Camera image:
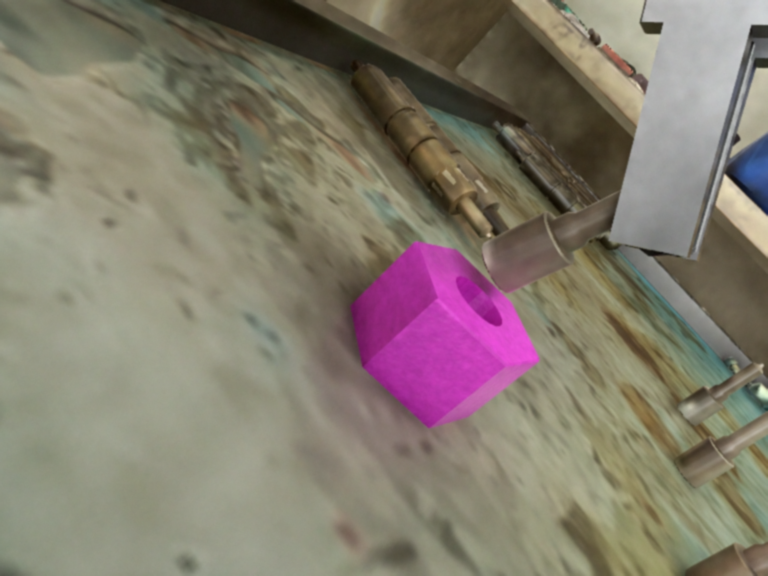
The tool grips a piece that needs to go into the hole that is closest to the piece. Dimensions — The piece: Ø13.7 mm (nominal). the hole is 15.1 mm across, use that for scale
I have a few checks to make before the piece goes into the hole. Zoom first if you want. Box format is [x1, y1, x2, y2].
[440, 100, 710, 370]
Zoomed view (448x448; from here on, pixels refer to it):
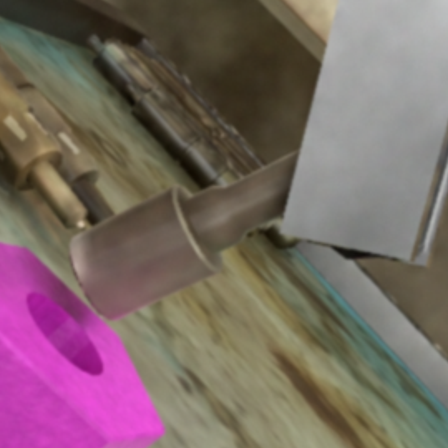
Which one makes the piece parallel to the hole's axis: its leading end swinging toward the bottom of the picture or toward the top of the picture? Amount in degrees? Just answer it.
down, 15 deg
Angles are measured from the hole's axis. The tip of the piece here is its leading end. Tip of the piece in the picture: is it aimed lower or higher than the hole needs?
higher
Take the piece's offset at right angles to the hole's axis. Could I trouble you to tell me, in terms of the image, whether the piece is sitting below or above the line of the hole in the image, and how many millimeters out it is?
Above, 3.1 mm
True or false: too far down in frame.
False
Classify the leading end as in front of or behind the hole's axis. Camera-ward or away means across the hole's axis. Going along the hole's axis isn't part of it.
behind
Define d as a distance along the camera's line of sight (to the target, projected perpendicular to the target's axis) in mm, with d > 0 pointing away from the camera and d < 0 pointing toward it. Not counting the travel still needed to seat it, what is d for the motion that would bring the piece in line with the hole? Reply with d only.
-9.8
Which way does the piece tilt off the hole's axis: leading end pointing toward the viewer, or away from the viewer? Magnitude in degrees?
away, 5 deg
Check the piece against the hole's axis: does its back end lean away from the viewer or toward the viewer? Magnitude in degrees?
toward, 5 deg
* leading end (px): (93, 278)
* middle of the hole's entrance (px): (65, 333)
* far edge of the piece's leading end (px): (105, 269)
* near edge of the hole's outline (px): (52, 345)
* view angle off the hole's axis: 72 deg
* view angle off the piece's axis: 71 deg
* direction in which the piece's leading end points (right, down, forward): [-0.77, 0.40, 0.49]
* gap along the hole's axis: 5.7 mm
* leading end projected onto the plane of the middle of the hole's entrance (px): (65, 303)
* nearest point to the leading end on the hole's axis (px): (94, 307)
